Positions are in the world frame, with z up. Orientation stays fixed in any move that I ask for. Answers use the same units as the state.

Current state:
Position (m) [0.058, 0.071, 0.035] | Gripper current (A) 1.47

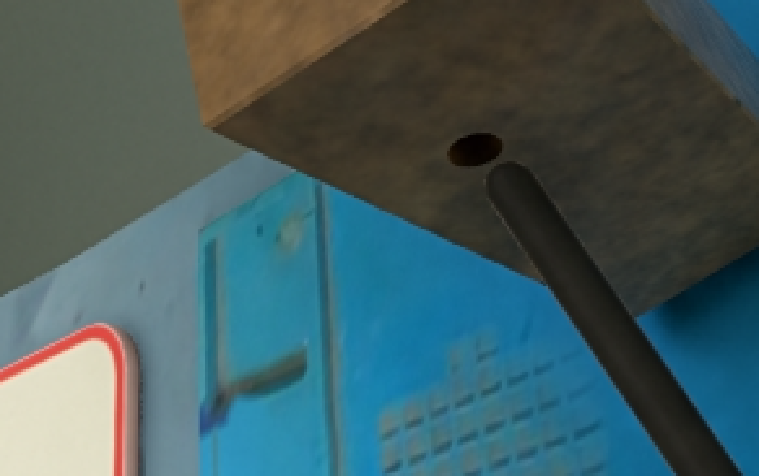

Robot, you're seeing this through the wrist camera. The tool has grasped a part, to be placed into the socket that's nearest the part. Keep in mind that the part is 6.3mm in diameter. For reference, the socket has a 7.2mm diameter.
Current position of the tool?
[0.058, 0.071, 0.035]
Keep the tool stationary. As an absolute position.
[0.058, 0.071, 0.035]
